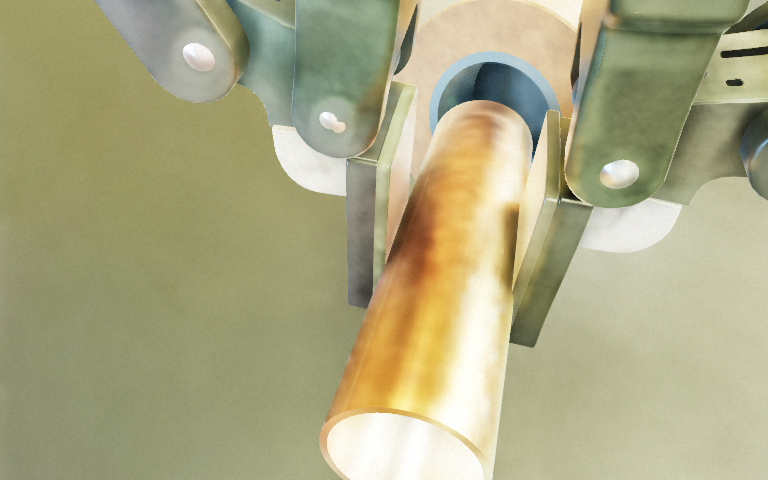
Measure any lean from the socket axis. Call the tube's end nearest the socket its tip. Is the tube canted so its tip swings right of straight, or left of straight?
Left
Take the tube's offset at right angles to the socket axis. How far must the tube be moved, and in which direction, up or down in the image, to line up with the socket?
4.2 mm up
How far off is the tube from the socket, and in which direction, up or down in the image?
4.2 mm down
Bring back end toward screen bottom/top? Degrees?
Toward screen top, 9°
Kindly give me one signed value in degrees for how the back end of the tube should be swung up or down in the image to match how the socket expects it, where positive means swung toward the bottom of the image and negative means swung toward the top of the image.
-9°
